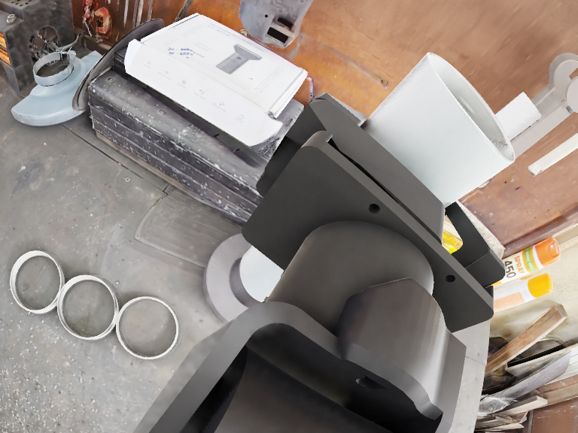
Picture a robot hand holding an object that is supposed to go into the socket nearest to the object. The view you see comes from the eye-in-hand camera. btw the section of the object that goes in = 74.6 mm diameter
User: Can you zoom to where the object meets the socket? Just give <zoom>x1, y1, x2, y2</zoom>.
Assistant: <zoom>200, 220, 310, 330</zoom>
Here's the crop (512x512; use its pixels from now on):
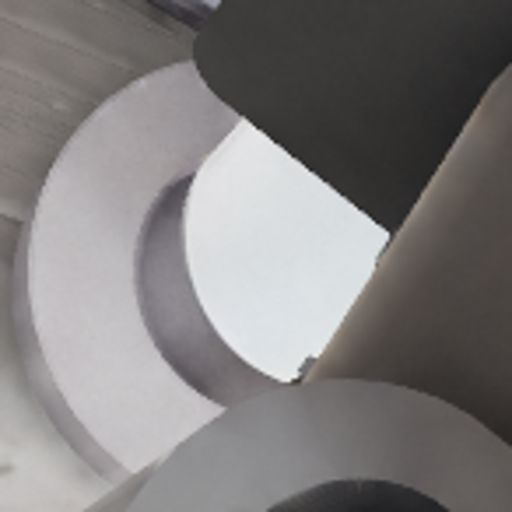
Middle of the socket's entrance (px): (270, 279)
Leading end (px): (311, 251)
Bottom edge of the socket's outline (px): (265, 418)
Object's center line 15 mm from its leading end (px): (332, 235)
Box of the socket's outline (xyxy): [133, 145, 397, 418]
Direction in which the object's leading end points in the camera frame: [-0.43, 0.45, 0.79]
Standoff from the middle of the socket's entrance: 6.5 mm
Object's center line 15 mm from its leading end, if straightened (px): (331, 237)
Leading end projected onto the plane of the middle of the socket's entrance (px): (303, 257)
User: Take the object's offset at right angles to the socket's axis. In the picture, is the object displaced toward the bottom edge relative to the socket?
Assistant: No
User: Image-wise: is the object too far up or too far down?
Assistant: Too far up
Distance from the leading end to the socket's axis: 11.7 mm
